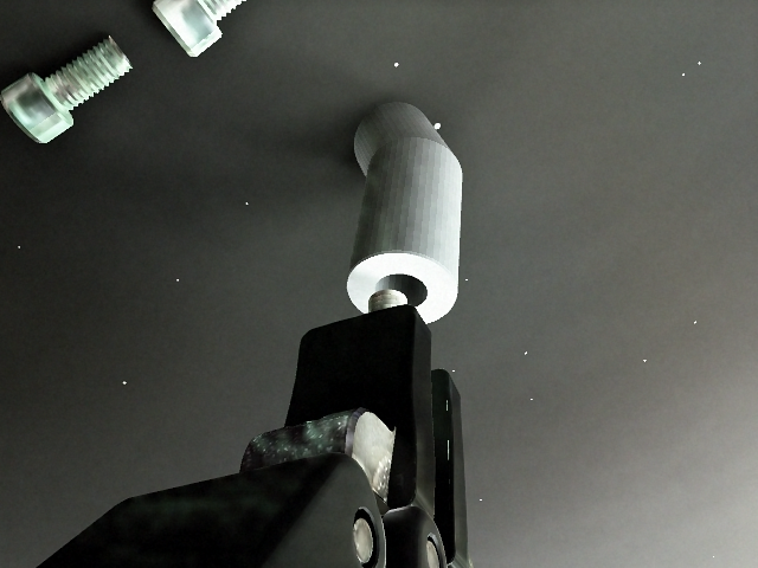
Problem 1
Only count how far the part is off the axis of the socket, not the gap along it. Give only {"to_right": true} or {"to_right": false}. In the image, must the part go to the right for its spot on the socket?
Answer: {"to_right": true}

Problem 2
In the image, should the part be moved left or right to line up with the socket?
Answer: Right

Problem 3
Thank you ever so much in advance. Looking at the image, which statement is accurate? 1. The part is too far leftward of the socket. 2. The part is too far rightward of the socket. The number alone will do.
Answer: 1

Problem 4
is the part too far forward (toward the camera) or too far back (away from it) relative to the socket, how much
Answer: too far forward, 2.0 mm

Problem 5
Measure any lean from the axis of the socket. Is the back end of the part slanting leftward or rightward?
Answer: It slants rightward.
